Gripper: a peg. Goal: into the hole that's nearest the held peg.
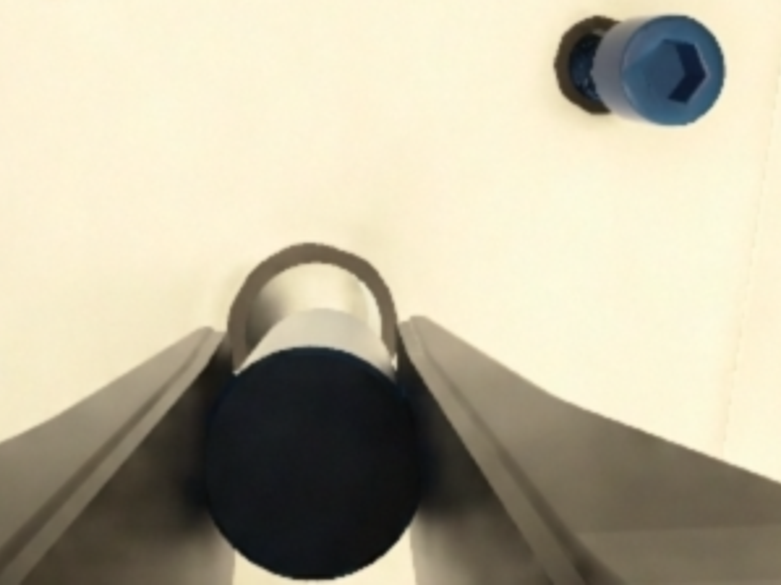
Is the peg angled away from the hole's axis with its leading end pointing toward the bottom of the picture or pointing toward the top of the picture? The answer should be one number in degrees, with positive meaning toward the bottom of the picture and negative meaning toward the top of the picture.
9

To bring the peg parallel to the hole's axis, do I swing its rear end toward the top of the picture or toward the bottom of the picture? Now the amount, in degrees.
Down, 9°

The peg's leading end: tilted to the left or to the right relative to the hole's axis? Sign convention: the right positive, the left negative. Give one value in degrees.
12

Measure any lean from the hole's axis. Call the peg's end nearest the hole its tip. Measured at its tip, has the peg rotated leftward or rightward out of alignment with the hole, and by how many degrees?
Rightward, 12°

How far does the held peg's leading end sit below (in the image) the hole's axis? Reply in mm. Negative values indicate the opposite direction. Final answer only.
1.9

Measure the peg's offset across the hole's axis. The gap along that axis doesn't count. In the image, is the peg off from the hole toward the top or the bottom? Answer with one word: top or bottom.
bottom

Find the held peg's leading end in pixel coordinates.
[322, 380]

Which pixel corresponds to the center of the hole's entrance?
[314, 332]

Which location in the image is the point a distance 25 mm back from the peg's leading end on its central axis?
[317, 412]

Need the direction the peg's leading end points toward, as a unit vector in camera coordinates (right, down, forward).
[0.04, 0.13, 0.99]

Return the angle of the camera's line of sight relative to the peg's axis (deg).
6°

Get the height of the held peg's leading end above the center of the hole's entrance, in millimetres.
14.6 mm

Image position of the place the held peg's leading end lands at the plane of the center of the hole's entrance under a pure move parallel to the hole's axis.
[299, 348]

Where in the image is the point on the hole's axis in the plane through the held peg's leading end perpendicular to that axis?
[338, 363]
